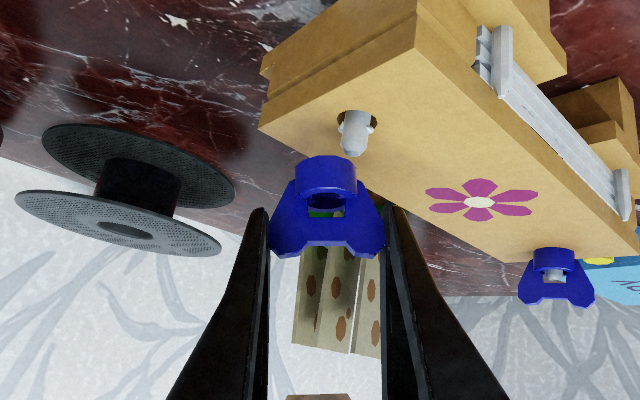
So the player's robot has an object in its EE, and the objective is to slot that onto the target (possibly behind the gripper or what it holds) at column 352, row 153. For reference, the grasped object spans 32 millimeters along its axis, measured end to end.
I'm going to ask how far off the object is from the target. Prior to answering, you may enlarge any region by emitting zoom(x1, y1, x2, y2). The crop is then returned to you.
zoom(260, 130, 400, 270)
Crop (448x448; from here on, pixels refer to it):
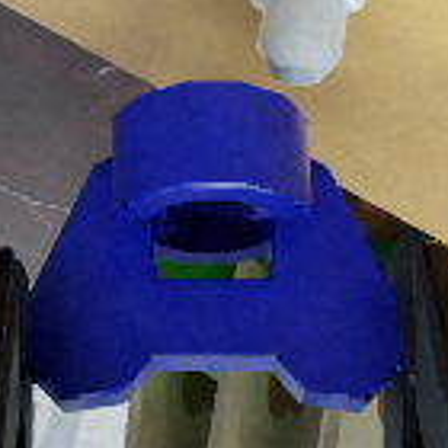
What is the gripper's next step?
Swing the object's tail end 10° to the left and 3° away from the viewer, pivoting on its leading end. Move the object 0.008 m to the right and 0.004 m toward the viewer. Then slide it straight on.
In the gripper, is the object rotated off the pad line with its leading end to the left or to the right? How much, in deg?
1° right
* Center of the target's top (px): (295, 76)
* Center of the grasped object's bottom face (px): (209, 125)
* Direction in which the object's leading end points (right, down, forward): [-0.01, -0.92, 0.40]
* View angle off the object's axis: 62°
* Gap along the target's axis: 0.006 m
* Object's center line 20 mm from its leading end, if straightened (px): (179, 296)
